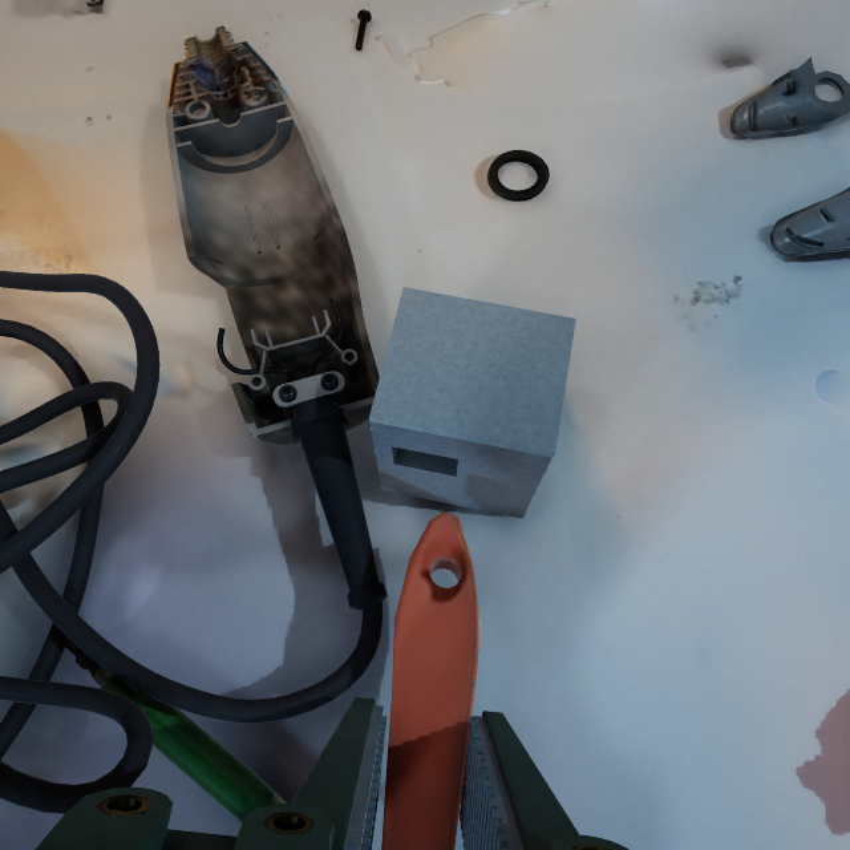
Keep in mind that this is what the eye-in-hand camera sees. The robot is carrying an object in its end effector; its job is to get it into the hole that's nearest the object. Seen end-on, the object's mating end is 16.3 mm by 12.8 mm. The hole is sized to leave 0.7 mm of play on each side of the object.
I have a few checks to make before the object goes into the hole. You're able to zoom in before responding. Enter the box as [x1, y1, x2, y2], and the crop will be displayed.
[240, 390, 640, 790]
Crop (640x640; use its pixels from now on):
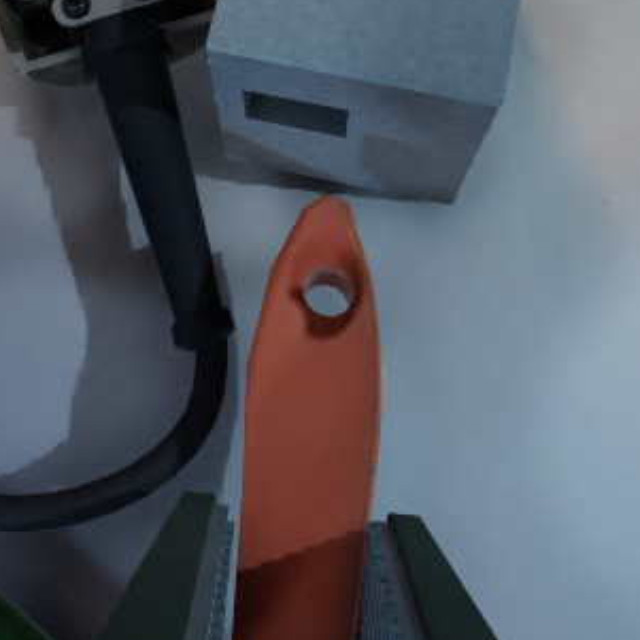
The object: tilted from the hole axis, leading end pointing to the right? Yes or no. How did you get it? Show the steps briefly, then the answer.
Leading end at (330, 206)
50 mm back along its center line: (288, 541)
If it were straight, that would be at (261, 536)
The difference has a component of 25.7 px to the right
At about 7.01 px/mm, that's 25.7 / 7.01 = 3.7 mm
Its rear end leans asin(3.7 / 50) = 4° that way, so its leading end points to the left
Answer: No
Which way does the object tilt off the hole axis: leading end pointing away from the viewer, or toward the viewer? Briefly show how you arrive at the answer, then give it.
If it were straight, the object would be seen about 75° from end-on
It's seen about 71° from end-on
Its rear end leans 75 - 71 = 4° toward the viewer, so its leading end points away from the viewer
Answer: Away
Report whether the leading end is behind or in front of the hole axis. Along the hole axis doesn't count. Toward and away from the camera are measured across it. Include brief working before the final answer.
Leading end at (330, 206), hole at (295, 114)
Gap along the axis ≈ 14.7 mm
Pushed straight in, it lands at (347, 121)
Its miss has a component of 3.9 px toward the viewer
Scale that way ≈ 1.96 px/mm
Offset = 3.9 / 1.96 = 2.0 mm
Answer: In front
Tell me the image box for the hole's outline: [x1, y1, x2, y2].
[242, 88, 349, 137]
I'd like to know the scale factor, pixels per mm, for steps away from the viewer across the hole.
1.9
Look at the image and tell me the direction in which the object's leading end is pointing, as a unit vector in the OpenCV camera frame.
[0.13, -0.89, 0.44]
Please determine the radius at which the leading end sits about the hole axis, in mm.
9.0 mm
